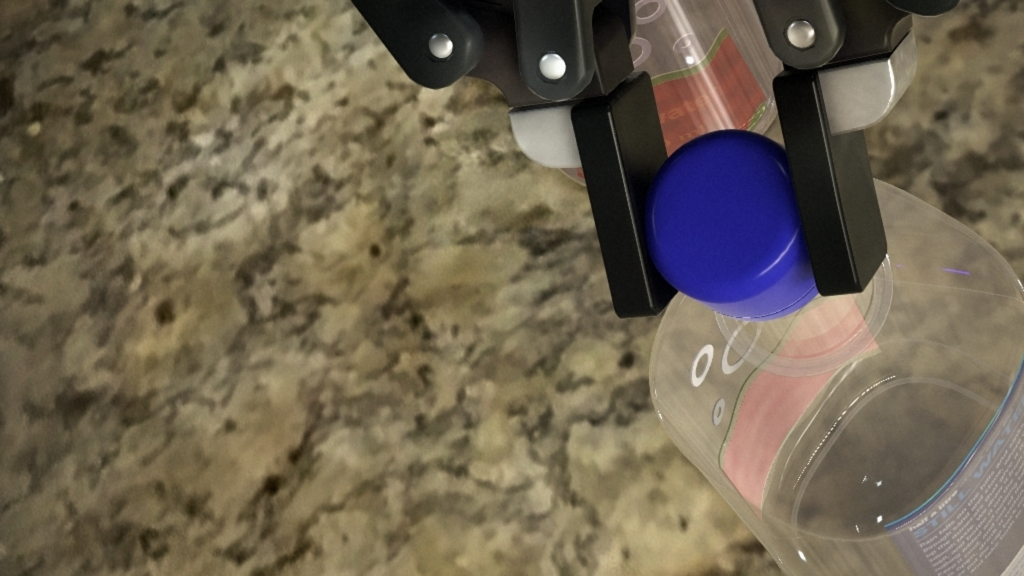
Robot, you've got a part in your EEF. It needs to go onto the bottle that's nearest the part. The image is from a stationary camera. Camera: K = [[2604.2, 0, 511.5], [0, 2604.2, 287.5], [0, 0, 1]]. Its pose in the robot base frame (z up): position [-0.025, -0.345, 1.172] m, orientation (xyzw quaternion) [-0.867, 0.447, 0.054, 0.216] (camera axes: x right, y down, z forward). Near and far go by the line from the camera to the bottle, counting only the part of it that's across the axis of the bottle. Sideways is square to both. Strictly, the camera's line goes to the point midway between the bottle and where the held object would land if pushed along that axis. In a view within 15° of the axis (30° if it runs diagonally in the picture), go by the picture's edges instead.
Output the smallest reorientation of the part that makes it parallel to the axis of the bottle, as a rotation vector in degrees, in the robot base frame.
[1, 12, 0]
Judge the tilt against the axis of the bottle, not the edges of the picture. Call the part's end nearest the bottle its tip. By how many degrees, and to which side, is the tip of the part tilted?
11.6° to the right
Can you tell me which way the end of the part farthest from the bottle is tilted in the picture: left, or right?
Left
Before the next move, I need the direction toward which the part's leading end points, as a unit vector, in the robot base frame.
[0.21, -0.02, -0.98]
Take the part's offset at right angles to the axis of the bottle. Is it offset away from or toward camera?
Away
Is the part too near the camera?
No
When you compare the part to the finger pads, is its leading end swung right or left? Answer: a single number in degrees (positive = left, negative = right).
-0.4
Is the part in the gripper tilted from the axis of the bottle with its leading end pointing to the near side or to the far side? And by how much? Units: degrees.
Far side, 4.4 degrees
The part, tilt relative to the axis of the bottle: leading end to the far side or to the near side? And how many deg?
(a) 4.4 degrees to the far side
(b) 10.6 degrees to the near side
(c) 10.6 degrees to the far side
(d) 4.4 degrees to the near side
a
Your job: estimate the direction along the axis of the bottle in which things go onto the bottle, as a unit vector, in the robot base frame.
[0.00, 0.00, -1.00]
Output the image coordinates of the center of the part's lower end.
[760, 234]
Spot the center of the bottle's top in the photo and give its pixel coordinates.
[778, 248]
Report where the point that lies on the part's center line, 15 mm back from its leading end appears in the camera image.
[729, 217]
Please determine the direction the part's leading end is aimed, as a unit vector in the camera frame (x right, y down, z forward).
[0.42, 0.16, 0.89]
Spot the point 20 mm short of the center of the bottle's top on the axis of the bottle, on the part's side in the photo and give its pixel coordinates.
[754, 206]
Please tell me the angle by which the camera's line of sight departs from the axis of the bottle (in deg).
23.1 degrees
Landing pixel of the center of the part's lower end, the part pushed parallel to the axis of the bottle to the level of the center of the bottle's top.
[764, 240]
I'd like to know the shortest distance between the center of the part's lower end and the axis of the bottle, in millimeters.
3.0 mm
